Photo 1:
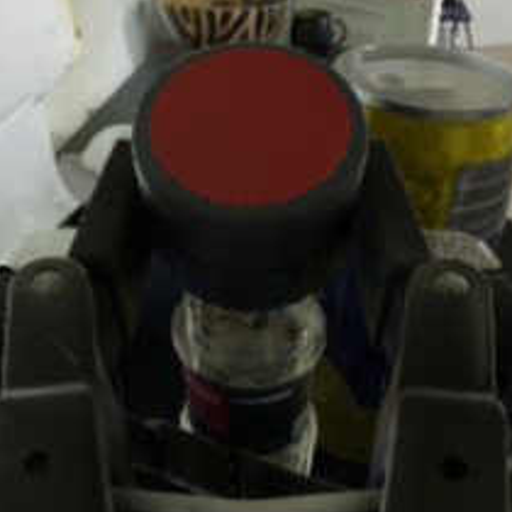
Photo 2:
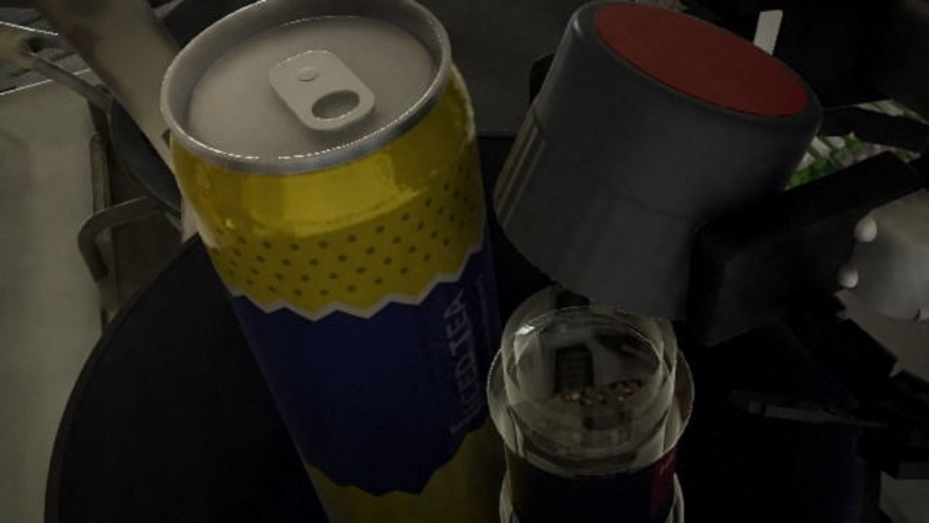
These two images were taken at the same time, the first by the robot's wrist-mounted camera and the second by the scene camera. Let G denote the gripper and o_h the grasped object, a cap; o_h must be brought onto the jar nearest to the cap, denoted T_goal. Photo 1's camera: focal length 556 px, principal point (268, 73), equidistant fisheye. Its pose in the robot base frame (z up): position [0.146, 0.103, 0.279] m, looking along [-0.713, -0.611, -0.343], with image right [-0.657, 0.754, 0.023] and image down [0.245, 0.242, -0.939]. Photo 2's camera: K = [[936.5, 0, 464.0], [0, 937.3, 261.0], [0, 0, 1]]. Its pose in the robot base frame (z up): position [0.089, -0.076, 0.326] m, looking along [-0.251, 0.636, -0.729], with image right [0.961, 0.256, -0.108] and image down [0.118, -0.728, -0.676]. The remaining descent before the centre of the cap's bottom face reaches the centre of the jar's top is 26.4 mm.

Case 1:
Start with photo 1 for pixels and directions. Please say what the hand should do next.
Swing the cap's upper end 26° to the far side, pivoting on its lower end. Shift the cap 5.8 mm to the far side. Then push it straight on.
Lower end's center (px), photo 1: (250, 217)
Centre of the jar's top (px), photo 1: (249, 289)
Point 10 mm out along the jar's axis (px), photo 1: (250, 258)
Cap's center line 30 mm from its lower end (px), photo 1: (249, 131)
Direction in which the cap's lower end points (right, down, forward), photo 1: [-0.02, 0.70, 0.72]
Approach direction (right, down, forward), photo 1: [-0.02, 0.94, 0.34]
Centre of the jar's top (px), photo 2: (588, 343)
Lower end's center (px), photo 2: (615, 234)
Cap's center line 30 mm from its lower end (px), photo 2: (689, 78)
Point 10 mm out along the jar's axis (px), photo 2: (587, 309)
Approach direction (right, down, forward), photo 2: [0.11, 0.68, 0.73]
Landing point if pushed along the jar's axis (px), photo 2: (613, 330)
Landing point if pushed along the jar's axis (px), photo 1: (250, 304)

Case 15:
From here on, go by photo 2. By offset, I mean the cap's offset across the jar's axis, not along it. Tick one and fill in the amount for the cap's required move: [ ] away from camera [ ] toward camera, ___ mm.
Toward camera, 3.2 mm

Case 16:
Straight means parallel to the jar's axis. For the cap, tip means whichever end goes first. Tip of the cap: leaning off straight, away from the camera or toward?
Toward

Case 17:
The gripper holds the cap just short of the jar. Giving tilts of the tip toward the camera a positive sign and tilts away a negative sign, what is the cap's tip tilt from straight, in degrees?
+14°
